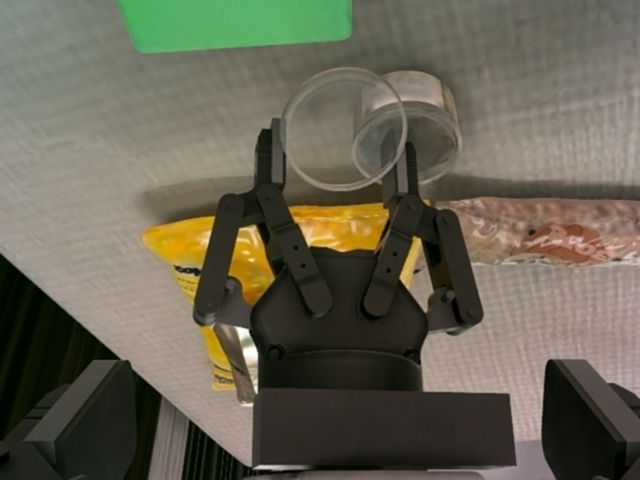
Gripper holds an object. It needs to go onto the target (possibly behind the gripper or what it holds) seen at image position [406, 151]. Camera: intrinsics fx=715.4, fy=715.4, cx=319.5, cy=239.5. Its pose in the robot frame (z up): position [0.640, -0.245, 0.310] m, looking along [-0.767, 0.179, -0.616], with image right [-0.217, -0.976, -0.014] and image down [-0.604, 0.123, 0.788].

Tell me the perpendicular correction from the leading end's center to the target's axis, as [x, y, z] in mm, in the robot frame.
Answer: [-33.7, -28.0, 0.0]
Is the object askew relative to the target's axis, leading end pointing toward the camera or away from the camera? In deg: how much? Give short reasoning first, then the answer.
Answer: Leading end at (343, 129)
10 mm back along its center line: (346, 137)
If it were straight, that would be at (343, 143)
The difference has a component of 5.1 px toward the camera
At about 1.5 px/mm, that's 5.1 / 1.5 = 3.4 mm
Its back end leans asin(3.4 / 10) = 20° that way, so its leading end points away from the camera
Answer: away, 20°
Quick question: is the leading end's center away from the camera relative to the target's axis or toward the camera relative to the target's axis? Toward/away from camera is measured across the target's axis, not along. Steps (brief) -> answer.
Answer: Leading end at (343, 129), target at (406, 151)
Gap along the axis ≈ 12.1 mm
Pushed straight on, it lands at (343, 112)
Its miss has a component of 42.3 px toward the camera
Scale that way ≈ 1.41 px/mm
Offset = 42.3 / 1.41 = 30.0 mm
Answer: toward
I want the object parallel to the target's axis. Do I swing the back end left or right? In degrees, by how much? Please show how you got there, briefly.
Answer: Leading end at (343, 129)
10 mm back along its center line: (346, 137)
If it were straight, that would be at (343, 143)
The difference has a component of 3.5 px right
At about 2.06 px/mm, that's 3.5 / 2.06 = 1.7 mm
Its back end leans asin(1.7 / 10) = 10° that way, so its leading end points left
Answer: left, 10°
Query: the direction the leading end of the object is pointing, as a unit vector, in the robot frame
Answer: [-0.32, 0.21, -0.92]
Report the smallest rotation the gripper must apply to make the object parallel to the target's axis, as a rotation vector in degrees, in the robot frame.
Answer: [-12, -19, 0]
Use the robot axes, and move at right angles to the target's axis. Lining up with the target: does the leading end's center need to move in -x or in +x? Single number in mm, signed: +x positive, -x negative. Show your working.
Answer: Move right ≈ 31.9 mm, along [-0.12, -0.99, 0.00]
Move away from the camera ≈ 30.1 mm, along [-0.99, 0.12, 0.00]
x: 31.9 × -0.12 + 30.1 × -0.99 = -33.6 mm
Answer: -33.6
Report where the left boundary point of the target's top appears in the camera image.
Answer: (350, 154)
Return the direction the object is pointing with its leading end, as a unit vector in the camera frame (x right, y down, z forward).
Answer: [-0.13, -0.51, 0.85]
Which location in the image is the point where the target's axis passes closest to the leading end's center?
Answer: (408, 167)
